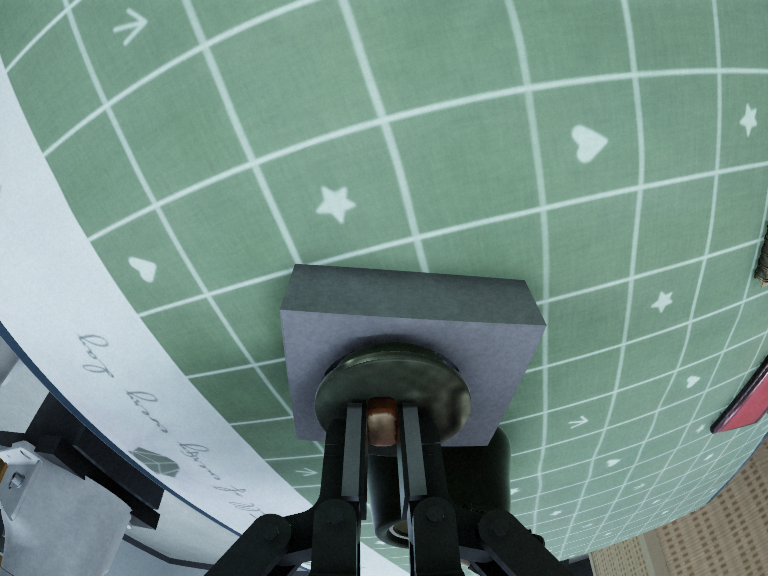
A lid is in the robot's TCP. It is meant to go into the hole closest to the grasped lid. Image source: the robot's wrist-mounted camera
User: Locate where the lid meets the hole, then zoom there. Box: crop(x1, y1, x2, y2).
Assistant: crop(240, 230, 490, 480)
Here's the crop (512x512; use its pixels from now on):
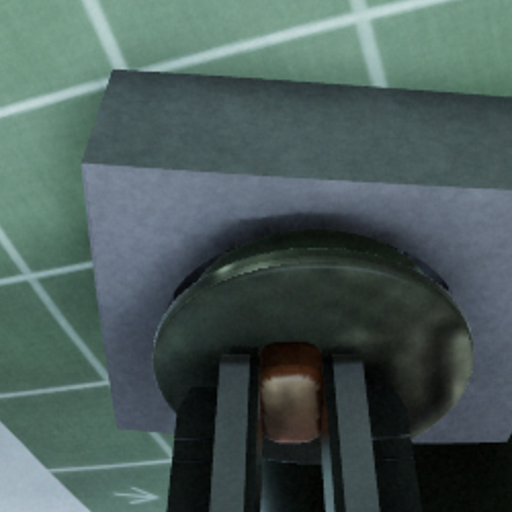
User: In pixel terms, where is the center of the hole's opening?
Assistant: (312, 338)
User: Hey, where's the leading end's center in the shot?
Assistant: (312, 322)
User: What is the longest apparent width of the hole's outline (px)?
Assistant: 296 px
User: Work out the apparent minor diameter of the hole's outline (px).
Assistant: 183 px
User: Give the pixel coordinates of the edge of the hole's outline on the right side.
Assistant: (458, 332)
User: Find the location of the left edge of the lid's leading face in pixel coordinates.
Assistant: (187, 324)
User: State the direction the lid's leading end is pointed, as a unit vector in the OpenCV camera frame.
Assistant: [0.00, -0.54, 0.84]
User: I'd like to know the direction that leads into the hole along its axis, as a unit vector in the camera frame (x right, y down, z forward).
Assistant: [0.00, -0.59, 0.81]
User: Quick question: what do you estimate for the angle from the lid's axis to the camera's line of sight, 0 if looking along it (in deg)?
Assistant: 47 degrees
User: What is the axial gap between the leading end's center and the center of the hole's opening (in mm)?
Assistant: 1.8 mm
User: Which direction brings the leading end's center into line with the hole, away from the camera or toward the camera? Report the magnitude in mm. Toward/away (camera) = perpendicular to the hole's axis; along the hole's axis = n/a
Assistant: away, 7.3 mm
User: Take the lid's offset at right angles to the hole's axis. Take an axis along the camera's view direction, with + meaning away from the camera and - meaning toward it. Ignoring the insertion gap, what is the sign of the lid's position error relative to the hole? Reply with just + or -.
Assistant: -
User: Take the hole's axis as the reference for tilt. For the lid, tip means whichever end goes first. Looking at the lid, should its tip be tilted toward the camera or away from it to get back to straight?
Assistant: toward
